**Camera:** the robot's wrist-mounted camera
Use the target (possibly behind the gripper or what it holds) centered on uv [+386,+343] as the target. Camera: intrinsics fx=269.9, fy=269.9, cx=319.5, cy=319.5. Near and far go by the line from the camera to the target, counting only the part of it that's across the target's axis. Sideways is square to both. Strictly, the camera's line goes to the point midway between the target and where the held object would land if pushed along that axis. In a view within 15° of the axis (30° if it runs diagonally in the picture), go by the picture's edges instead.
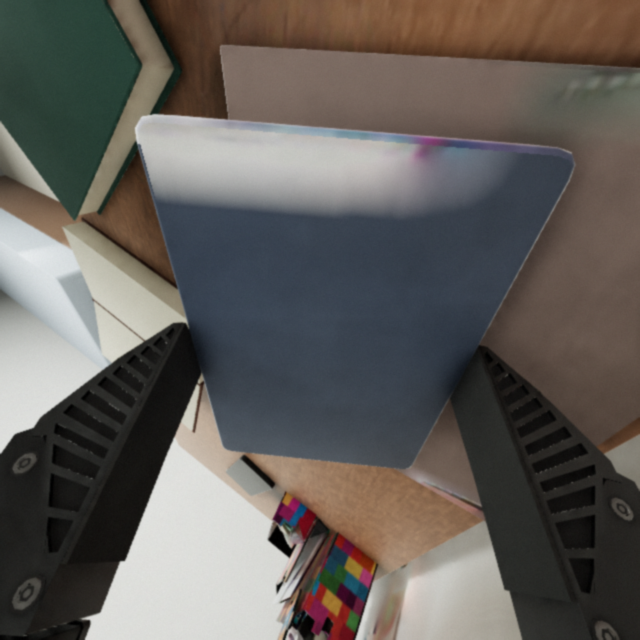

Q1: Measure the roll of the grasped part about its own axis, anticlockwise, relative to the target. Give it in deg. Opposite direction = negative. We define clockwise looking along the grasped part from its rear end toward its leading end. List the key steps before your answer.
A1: Across its leading end, its midline runs from (207, 332) to (451, 355)
Matched to the target, that would run from (207, 331) to (450, 356)
So it's rolled about 0°
Answer: 0

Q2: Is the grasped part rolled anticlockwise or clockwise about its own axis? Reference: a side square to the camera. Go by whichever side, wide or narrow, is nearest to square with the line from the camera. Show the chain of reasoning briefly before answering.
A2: Across its leading end, its midline runs from (207, 332) to (451, 355)
Square to the camera, that would run from (208, 334) to (452, 353)
So it's rolled about 2° clockwise
Answer: clockwise

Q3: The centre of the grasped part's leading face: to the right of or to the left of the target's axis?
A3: left

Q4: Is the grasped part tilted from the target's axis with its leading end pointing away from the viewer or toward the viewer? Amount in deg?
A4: away, 10 degrees

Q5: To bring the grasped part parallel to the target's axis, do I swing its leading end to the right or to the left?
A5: right

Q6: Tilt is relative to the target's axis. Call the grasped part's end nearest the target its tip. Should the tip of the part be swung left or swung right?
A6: It should be swung right.

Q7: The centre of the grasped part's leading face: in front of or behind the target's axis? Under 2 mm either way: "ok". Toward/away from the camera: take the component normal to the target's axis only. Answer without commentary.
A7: in front

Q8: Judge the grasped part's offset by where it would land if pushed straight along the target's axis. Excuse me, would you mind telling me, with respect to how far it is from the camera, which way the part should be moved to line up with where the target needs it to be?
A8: Farther from the camera
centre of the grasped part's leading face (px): (328, 343)
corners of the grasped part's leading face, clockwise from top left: (156, 113), (553, 146), (406, 448), (230, 430)
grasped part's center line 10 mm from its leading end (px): (327, 360)
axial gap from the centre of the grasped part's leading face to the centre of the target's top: 40.4 mm
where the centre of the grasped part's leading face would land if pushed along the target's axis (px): (365, 300)
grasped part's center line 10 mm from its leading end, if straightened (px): (316, 358)
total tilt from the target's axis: 26 degrees
